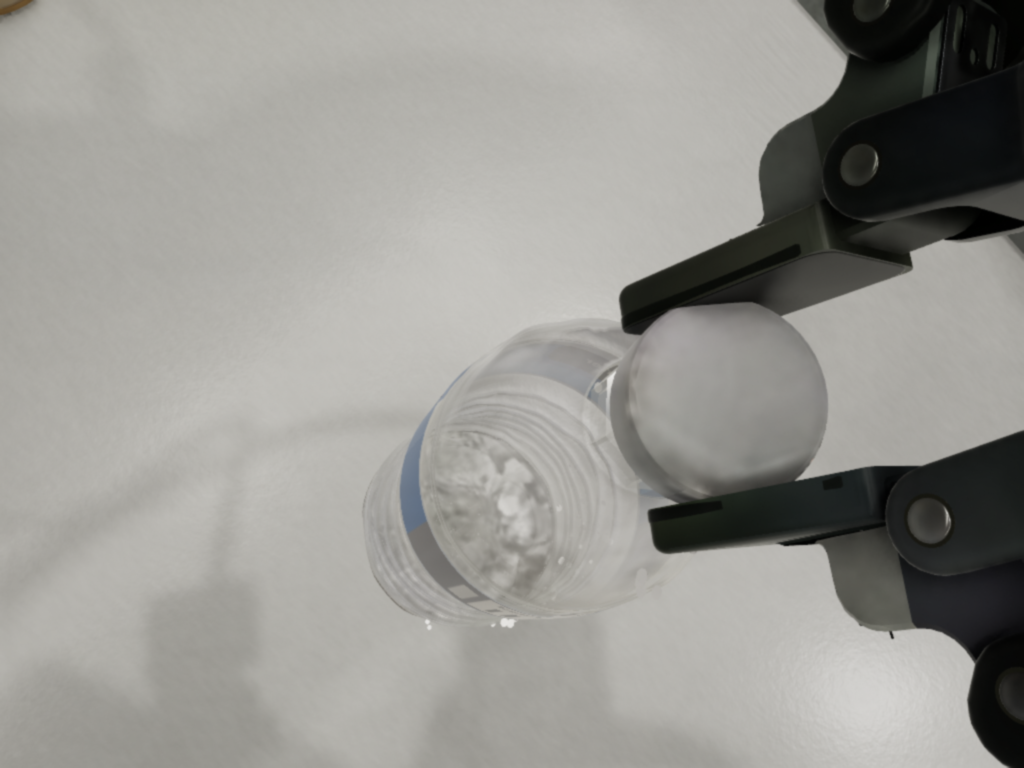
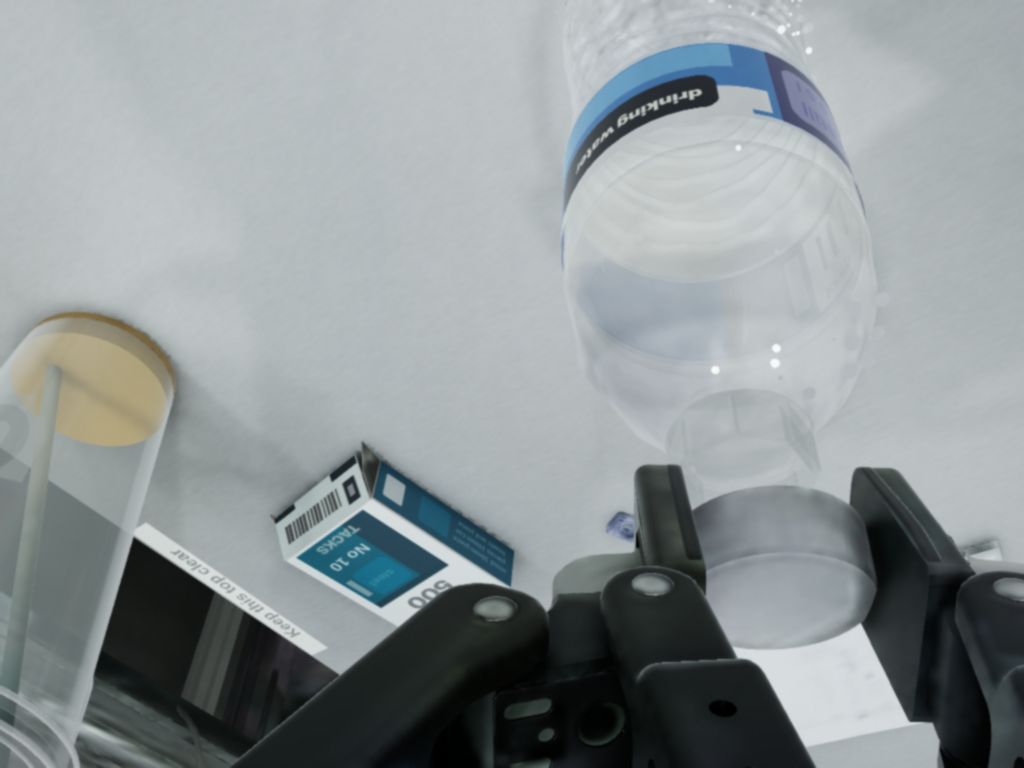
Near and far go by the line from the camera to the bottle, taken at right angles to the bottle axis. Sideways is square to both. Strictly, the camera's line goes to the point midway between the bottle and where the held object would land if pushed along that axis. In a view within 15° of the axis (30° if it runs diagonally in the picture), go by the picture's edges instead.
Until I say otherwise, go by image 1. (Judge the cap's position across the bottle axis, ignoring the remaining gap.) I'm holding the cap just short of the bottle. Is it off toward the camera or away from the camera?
It's off toward the camera.
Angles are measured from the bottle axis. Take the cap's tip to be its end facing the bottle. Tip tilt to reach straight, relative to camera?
6.6° toward the camera.
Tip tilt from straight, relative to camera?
6.6° away from the camera.
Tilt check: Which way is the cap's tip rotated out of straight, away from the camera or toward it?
The tip is rotated 6.6° away from the camera.
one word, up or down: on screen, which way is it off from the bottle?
down
